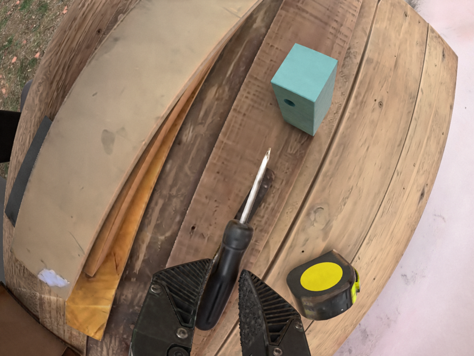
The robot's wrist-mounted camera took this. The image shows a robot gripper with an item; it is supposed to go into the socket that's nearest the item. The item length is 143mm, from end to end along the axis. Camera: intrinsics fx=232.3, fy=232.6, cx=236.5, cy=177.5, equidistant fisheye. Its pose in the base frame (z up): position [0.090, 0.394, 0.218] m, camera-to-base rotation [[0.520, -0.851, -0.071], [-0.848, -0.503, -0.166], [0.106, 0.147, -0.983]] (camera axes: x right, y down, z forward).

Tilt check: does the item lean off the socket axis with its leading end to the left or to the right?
left
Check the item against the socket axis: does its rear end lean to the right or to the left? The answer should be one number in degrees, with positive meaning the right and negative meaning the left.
11
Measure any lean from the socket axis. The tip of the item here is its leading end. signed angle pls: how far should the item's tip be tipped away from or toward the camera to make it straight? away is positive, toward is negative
-3°
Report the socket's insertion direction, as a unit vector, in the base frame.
[1.00, 0.00, 0.00]
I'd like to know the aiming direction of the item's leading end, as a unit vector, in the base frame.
[0.98, 0.18, -0.09]
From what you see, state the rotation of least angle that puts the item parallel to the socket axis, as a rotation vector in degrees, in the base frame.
[0, -5, -10]
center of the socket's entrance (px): (289, 102)
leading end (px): (270, 147)
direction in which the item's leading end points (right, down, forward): [0.35, -0.94, -0.01]
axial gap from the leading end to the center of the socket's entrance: 34.0 mm
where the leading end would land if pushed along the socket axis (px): (295, 105)
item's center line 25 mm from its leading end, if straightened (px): (250, 180)
